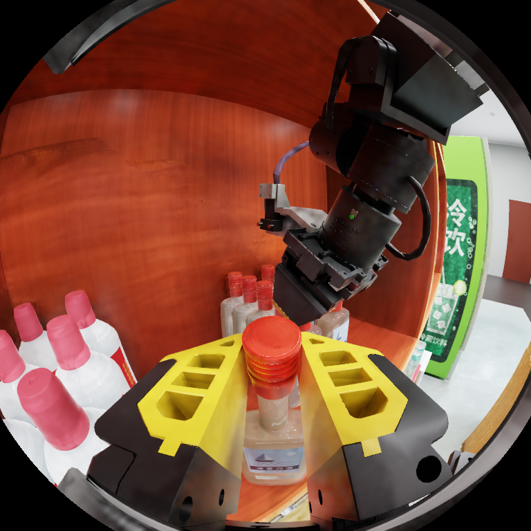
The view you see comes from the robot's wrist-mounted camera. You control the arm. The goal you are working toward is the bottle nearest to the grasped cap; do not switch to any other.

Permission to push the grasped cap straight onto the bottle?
No. Swing the grasped cap's top 15.0° farther from the camera, pivoting on its leading end. Move the grasped cap 10 mm farther from the camera. Then guide it straight on.
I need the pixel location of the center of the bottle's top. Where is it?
(272, 391)
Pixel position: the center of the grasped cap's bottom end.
(273, 382)
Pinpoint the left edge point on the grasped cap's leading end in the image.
(252, 382)
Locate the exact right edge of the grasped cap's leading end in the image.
(294, 381)
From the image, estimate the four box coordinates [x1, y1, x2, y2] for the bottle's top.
[257, 381, 288, 403]
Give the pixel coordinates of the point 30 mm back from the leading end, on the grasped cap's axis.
(272, 345)
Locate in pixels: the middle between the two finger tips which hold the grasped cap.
(272, 342)
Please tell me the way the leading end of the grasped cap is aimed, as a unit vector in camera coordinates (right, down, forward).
[0.05, 0.87, 0.48]
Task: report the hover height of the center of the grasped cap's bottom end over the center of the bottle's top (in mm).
19 mm
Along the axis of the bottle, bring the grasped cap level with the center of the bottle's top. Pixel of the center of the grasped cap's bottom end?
(274, 405)
